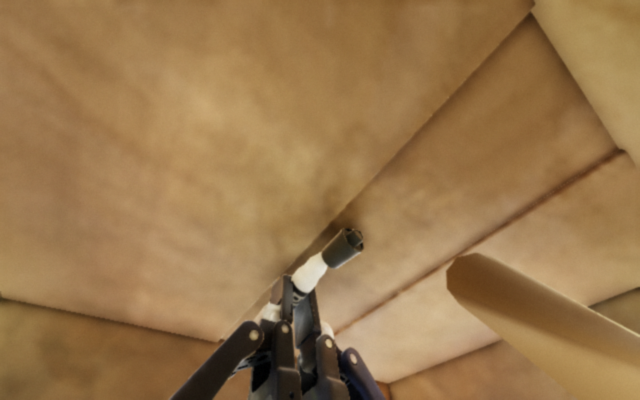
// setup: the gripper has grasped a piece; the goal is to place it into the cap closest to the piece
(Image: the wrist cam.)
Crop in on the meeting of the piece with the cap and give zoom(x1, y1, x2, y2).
zoom(260, 210, 360, 310)
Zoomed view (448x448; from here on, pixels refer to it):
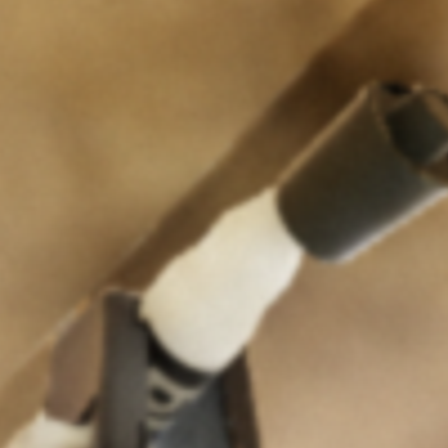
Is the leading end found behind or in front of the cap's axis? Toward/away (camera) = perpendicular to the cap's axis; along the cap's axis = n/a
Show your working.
Leading end at (294, 205), cap at (314, 217)
Gap along the axis ≈ 2.7 mm
Pushed straight in, it lands at (305, 195)
Its miss has a component of 6.8 px away from the viewer
Scale that way ≈ 3.75 px/mm
Offset = 6.8 / 3.75 = 1.8 mm
So: Behind
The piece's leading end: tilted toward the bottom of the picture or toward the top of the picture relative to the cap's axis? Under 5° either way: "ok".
Up
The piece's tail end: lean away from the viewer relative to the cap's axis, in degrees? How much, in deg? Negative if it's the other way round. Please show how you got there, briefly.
Leading end at (294, 205)
30 mm back along its center line: (185, 328)
If it were straight, that would be at (182, 301)
The difference has a component of 15.9 px toward the viewer
At about 4.38 px/mm, that's 15.9 / 4.38 = 3.6 mm
Its tail end leans asin(3.6 / 30) = 7° that way, so its leading end points away from the viewer
So: -7
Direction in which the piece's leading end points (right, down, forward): [0.59, -0.75, -0.29]
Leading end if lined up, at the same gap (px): (303, 226)
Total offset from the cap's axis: 3.7 mm
